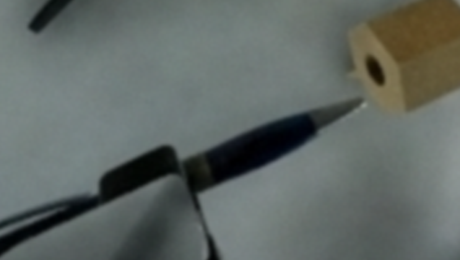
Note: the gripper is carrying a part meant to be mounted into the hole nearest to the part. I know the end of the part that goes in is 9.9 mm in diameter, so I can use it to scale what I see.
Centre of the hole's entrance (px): (374, 69)
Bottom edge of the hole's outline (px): (382, 85)
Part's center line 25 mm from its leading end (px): (292, 131)
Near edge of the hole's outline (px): (380, 66)
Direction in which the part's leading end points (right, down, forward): [0.92, -0.34, 0.20]
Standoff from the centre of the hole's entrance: 7.1 mm
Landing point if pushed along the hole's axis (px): (382, 92)
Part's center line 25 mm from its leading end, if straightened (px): (292, 133)
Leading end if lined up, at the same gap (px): (355, 78)

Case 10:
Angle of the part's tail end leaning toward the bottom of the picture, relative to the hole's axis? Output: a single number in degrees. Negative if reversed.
-1.4

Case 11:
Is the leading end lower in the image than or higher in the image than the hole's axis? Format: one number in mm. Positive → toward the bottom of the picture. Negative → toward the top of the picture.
7.6

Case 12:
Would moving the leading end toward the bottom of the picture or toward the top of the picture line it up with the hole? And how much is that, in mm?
Up, 7.6 mm

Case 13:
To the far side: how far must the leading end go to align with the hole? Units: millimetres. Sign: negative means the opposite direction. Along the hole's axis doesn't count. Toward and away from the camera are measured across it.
-2.1

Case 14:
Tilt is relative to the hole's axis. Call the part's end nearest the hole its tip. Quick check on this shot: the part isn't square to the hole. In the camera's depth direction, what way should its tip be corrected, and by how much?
Toward the camera, 1.8°
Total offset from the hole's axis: 7.9 mm
